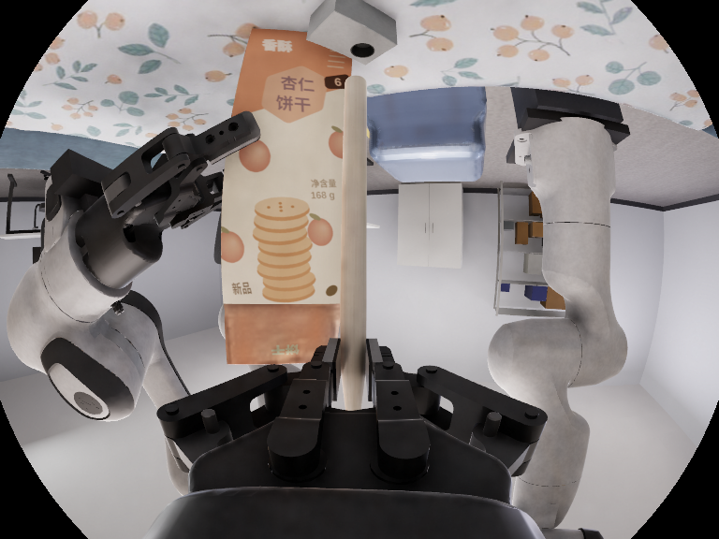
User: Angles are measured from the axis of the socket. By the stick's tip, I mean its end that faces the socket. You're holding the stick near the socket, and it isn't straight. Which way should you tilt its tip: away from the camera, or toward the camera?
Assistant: toward
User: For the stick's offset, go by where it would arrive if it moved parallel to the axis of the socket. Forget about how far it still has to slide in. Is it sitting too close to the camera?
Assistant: Yes
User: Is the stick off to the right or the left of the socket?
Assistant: It's off to the left.
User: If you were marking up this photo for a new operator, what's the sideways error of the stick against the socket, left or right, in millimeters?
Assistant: Left, 4 mm
